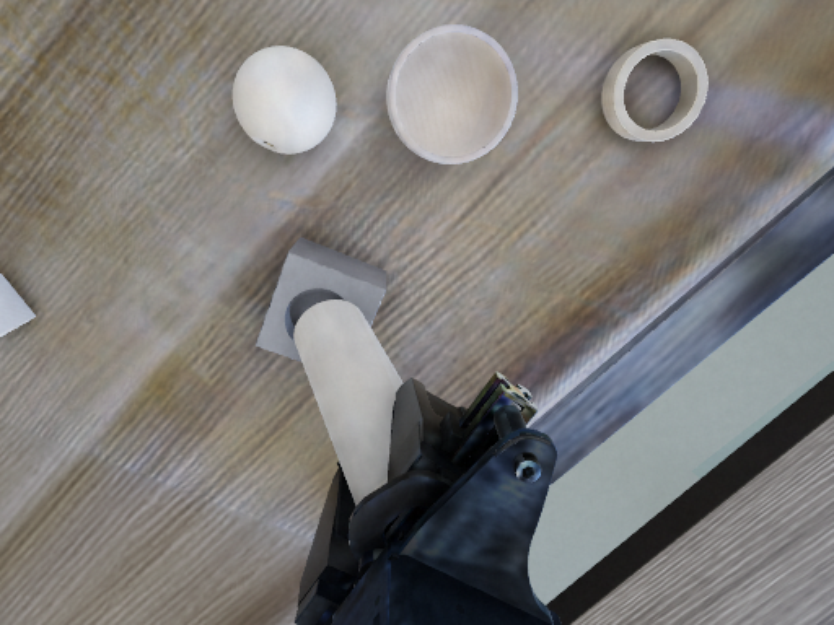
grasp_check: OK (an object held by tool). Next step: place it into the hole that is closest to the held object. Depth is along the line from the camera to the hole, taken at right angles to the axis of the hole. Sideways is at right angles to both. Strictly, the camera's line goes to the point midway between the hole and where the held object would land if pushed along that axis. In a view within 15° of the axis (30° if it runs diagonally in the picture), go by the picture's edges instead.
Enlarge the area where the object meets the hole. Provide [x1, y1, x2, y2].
[200, 210, 450, 460]
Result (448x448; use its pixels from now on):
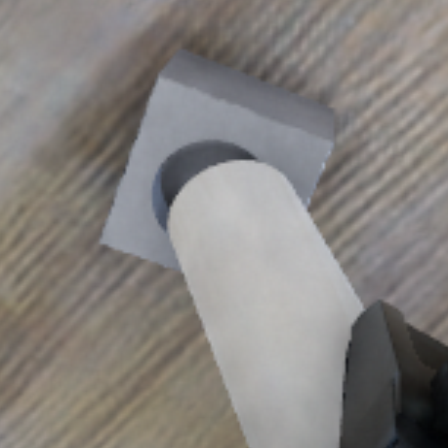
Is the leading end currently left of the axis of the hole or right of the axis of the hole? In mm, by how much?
Right, 5.8 mm
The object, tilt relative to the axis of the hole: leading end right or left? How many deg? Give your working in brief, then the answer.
Leading end at [233, 216]
50 mm back along its center line: [300, 356]
If it were straight, that would be at [204, 312]
The difference has a component of 106.6 px right
At about 5.37 px/mm, that's 106.6 / 5.37 = 19.9 mm
Its back end leans asin(19.9 / 50) = 23° that way, so its leading end points left
Answer: Left, 23°
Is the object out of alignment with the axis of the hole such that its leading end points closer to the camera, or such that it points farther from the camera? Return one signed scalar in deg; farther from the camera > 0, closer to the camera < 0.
-7
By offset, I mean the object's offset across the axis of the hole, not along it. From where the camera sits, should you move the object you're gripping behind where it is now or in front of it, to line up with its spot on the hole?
Behind
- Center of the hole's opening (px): [213, 199]
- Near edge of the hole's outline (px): [232, 143]
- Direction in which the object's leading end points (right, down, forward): [-0.38, -0.51, 0.77]
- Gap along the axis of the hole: 22.5 mm
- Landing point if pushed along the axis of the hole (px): [242, 185]
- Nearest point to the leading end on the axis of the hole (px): [201, 231]
